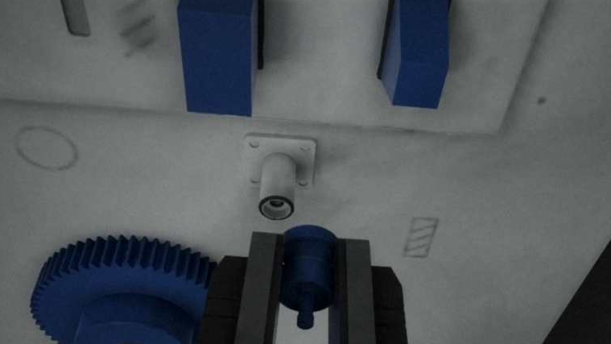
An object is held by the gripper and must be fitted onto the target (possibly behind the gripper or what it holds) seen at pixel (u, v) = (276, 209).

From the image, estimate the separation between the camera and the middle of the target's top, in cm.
15.2 cm
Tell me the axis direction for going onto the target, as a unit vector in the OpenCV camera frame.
[-0.05, -0.76, 0.65]
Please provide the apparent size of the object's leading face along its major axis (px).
61 px
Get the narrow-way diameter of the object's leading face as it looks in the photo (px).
37 px
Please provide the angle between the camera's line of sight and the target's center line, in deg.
48 deg
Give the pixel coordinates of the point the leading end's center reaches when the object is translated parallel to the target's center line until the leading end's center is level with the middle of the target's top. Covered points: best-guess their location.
[310, 206]
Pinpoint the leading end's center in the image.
[309, 242]
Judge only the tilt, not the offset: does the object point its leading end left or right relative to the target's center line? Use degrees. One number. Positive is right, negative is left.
1
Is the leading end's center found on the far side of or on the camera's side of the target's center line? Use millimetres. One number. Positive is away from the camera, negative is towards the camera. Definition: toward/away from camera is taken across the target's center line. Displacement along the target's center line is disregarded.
-1.7
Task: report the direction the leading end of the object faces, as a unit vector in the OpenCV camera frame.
[-0.03, -0.77, 0.63]
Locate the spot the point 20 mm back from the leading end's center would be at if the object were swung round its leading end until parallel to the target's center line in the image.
[307, 318]
